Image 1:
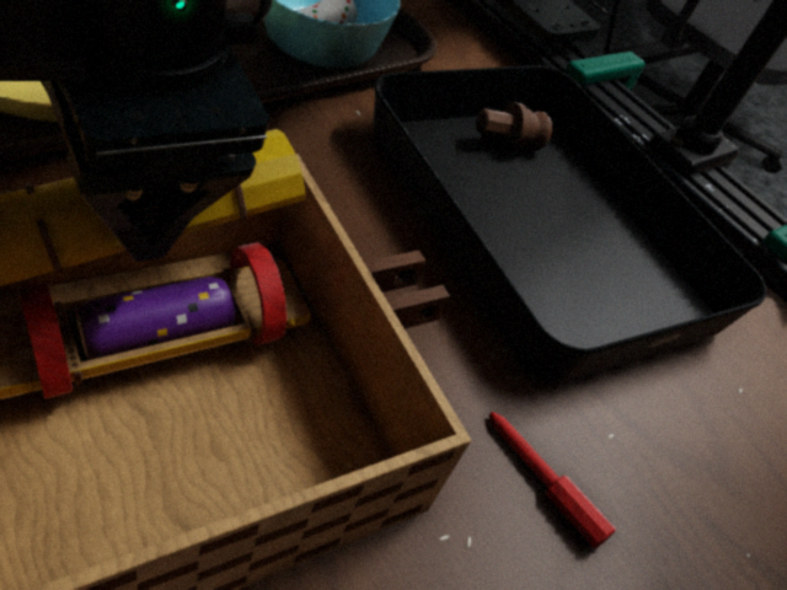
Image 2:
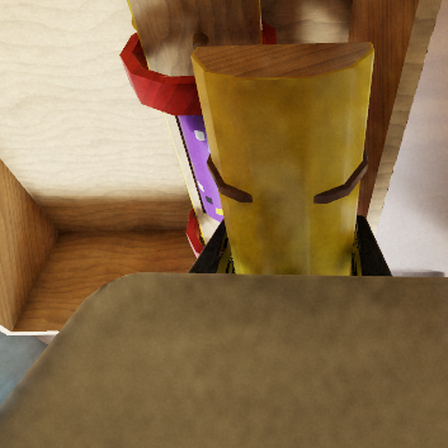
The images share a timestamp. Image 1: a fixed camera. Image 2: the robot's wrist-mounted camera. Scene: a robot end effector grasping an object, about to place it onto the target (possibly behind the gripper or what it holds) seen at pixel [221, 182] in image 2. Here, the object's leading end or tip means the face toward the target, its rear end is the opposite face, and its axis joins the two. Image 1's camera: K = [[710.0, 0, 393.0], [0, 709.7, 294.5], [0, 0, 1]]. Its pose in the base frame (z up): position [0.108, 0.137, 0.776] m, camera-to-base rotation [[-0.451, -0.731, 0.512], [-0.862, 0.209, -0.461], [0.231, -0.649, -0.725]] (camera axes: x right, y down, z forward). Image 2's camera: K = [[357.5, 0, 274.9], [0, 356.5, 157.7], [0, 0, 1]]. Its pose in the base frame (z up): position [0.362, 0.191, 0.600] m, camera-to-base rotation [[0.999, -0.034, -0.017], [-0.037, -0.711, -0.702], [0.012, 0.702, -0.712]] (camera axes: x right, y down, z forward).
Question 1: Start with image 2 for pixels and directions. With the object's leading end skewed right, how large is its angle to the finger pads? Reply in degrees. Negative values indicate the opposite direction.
0
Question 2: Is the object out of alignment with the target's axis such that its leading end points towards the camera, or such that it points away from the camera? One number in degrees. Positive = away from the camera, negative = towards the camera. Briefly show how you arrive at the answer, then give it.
If it were straight, the object would be seen about 59° from end-on
It's seen about 51° from end-on
Its rear end leans 59 - 51 = 8° towards the camera, so its leading end points away from the camera
Final answer: 8
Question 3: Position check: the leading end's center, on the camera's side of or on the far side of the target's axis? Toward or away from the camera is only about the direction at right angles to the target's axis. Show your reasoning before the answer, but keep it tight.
Image 2: leading end at (291, 247), target at (221, 182)
Image 1: leading end at (141, 210), target at (157, 298)
Let g be the gap along the axis, d the offset away from image 2's camera, and s the offset to the right in image 2
s ≈ 28.4 mm
In image 2 it looks 20.6 mm out along the axis: 0.75 g + 0.65 d - 0.08 s = 20.6
In image 1 it looks -6.5 mm across the axis (right is positive): 0.99 d - 0.15 s = -6.5
Solving: g = 32.5 mm, d = -2.3 mm
Final answer: Camera's side
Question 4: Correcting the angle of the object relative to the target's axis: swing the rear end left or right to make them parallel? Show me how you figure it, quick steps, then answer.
Leading end at (291, 247)
10 mm back along its center line: (290, 270)
If it were straight, that would be at (292, 272)
The difference has a component of 2.9 px left
At about 2.9 px/mm, that's 2.9 / 2.9 = 1.0 mm
Its rear end leans asin(1.0 / 10) = 6° that way, so its leading end points right
Final answer: Right
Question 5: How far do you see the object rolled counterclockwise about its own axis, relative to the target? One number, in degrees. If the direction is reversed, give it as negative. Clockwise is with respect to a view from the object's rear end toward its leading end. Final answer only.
1
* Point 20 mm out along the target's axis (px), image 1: (157, 270)
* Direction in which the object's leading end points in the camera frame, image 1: [-0.15, 0.55, 0.82]
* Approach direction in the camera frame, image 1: [-0.23, 0.65, 0.72]
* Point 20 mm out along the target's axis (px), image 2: (216, 220)
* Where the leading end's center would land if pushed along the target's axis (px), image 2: (288, 181)
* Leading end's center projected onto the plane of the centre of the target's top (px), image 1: (143, 256)
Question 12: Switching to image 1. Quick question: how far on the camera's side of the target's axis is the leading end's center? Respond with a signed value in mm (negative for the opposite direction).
-27.8
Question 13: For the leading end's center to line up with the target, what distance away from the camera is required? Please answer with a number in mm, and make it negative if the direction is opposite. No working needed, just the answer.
-27.8
